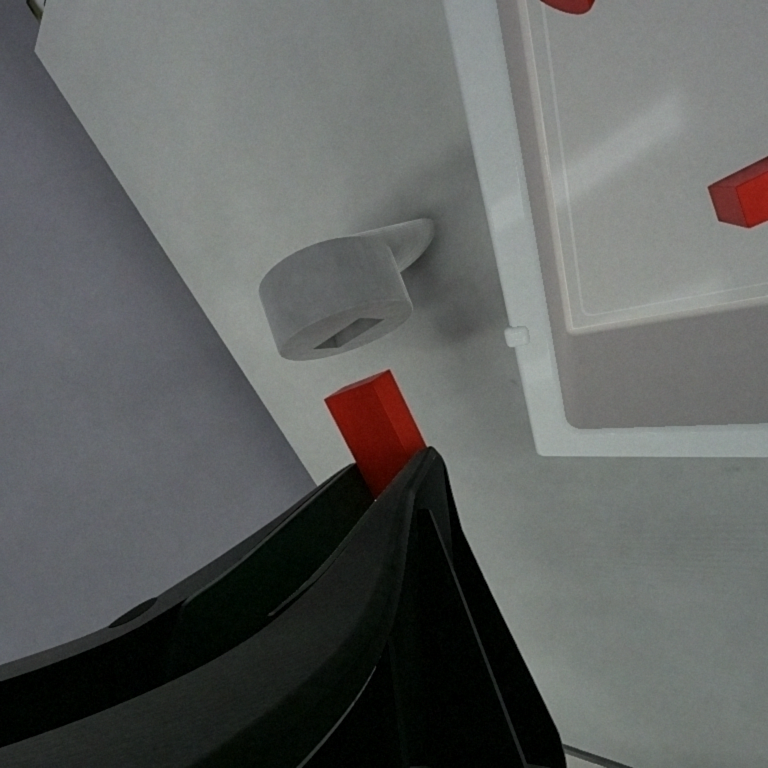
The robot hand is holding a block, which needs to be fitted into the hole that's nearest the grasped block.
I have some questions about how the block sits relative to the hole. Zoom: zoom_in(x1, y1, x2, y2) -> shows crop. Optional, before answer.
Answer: zoom_in(240, 260, 500, 520)
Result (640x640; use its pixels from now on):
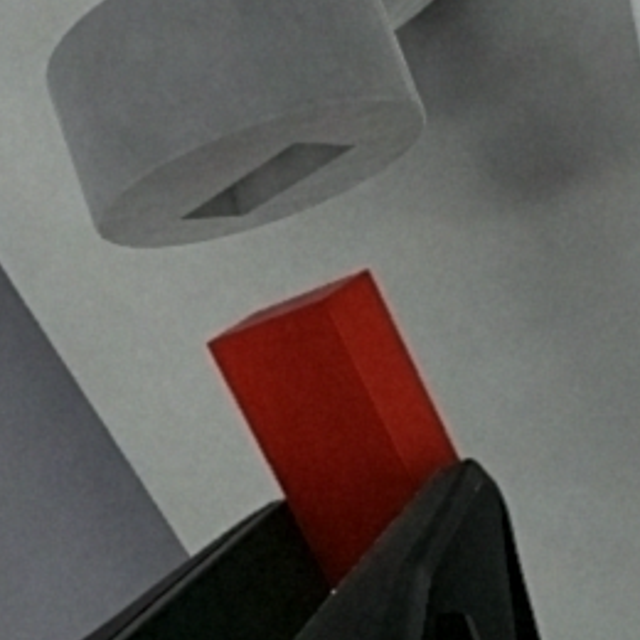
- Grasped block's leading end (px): x=285, y=306
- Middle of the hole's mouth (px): x=266, y=183
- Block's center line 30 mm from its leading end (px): x=371, y=479
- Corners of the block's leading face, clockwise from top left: x=203, y=343, x=254, y=311, x=369, y=266, x=323, y=299
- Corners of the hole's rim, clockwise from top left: x=178, y=220, x=294, y=142, x=357, y=144, x=244, y=215
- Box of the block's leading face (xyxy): [203, 266, 369, 343]
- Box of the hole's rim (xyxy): [178, 142, 357, 220]
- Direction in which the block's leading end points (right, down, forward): [-0.43, -0.89, -0.14]
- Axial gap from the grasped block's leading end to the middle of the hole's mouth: 18.6 mm
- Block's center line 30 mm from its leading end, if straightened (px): x=355, y=498
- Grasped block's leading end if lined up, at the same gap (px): x=308, y=297
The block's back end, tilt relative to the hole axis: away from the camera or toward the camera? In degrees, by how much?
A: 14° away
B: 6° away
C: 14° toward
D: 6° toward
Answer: A
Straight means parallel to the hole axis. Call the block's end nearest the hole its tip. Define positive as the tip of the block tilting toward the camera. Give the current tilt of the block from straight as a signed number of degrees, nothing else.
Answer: 14
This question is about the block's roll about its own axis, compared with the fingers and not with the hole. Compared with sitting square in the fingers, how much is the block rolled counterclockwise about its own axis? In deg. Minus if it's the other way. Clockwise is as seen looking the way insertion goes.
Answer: 10
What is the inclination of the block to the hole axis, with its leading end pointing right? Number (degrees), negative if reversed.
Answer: -6
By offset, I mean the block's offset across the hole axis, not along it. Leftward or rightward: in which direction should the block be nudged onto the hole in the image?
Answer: Rightward
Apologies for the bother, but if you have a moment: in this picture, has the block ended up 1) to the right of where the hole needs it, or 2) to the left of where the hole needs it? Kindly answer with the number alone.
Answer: 2
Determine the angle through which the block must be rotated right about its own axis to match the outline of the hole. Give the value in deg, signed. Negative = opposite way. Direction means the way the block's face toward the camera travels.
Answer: 0
